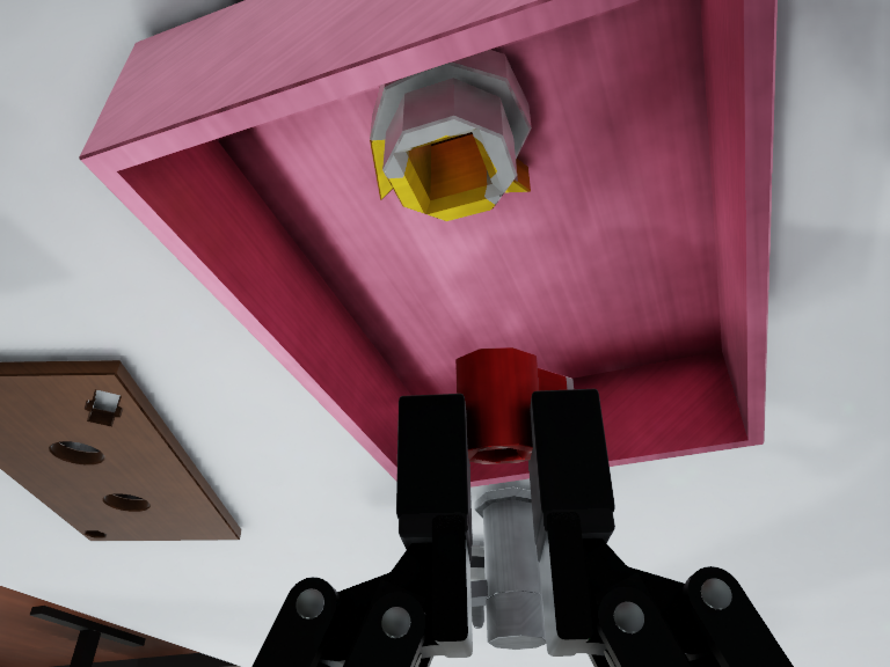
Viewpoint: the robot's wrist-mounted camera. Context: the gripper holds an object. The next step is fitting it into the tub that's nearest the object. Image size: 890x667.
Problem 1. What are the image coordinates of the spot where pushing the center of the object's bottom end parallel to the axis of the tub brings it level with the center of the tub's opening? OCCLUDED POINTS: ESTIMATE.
(516,356)
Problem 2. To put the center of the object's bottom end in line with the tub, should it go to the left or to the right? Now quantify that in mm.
left, 0.6 mm
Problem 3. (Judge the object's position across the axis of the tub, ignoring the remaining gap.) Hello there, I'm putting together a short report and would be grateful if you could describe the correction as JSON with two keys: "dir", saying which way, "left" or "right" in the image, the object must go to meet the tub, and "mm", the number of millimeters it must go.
{"dir": "left", "mm": 0.6}
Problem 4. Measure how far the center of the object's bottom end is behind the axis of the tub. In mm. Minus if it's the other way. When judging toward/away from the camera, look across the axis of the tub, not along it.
4.6
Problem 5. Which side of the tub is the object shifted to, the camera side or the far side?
The far side, 4.6 mm.
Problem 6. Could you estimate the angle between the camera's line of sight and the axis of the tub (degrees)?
54°
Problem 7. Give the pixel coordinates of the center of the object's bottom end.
(517,368)
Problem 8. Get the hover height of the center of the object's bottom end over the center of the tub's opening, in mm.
2.3 mm
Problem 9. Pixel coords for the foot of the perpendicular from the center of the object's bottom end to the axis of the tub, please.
(512,351)
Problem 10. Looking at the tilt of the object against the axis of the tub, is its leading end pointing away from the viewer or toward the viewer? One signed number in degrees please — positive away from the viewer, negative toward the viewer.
-14
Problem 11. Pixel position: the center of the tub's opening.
(511,339)
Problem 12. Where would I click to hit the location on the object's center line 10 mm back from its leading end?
(521,430)
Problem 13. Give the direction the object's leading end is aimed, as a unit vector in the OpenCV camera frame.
[-0.02, -0.92, 0.39]
